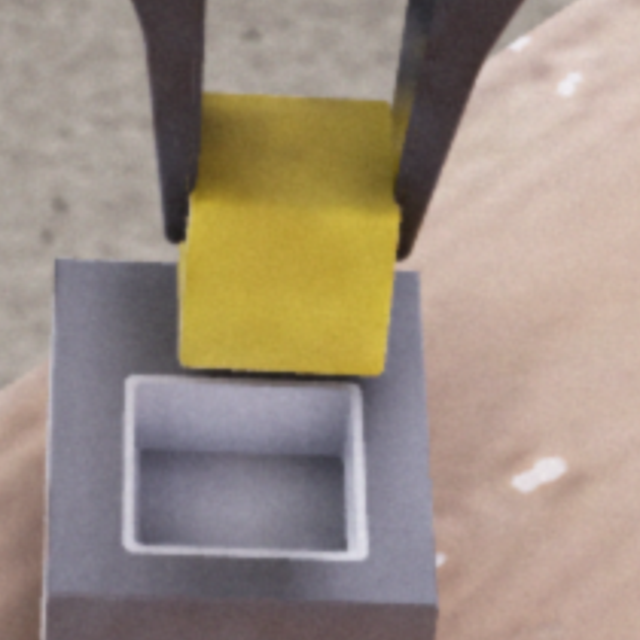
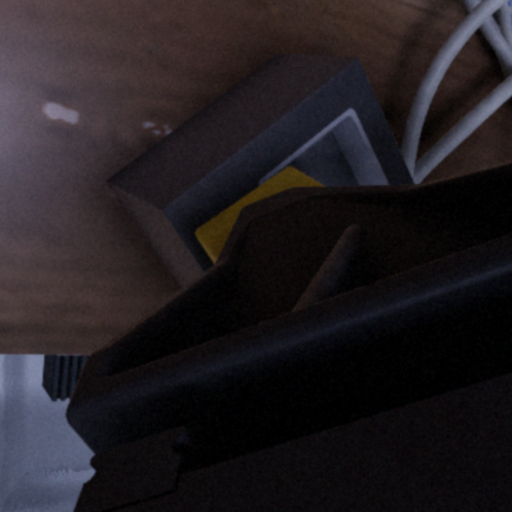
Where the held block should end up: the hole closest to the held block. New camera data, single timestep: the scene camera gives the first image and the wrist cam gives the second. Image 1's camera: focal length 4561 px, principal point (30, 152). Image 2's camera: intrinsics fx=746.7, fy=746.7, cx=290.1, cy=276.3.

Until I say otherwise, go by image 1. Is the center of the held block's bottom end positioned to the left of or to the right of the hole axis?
right
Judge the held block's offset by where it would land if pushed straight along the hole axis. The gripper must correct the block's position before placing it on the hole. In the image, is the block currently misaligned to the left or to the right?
To the right
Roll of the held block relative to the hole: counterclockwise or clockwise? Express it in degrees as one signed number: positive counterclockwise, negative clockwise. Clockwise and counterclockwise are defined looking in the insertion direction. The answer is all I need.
0
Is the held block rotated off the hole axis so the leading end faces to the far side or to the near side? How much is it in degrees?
near side, 9 degrees
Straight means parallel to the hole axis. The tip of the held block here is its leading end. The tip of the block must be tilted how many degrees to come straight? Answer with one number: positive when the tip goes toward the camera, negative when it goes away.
-9°
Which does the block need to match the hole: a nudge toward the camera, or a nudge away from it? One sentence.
It needs a nudge toward the camera.
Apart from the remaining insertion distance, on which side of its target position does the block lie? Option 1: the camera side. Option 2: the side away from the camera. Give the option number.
2
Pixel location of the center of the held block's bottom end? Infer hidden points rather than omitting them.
(278, 314)
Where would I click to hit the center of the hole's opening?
(244, 465)
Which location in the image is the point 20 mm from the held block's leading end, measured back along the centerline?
(290, 182)
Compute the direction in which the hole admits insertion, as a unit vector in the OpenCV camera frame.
[-0.03, 0.72, 0.69]
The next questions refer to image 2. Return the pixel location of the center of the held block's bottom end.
(268, 242)
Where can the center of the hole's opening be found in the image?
(332, 195)
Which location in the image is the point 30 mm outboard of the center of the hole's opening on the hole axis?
(417, 222)
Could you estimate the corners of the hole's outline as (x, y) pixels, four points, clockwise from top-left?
(263, 183), (350, 113), (394, 205), (315, 273)
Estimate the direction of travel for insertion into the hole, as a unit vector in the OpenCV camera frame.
[-0.52, -0.27, 0.81]
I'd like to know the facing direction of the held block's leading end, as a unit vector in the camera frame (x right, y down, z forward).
[-0.39, -0.36, 0.85]
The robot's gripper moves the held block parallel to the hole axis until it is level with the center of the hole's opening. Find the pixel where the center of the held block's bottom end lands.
(257, 236)
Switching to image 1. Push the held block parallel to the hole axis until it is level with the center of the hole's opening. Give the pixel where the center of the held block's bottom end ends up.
(275, 343)
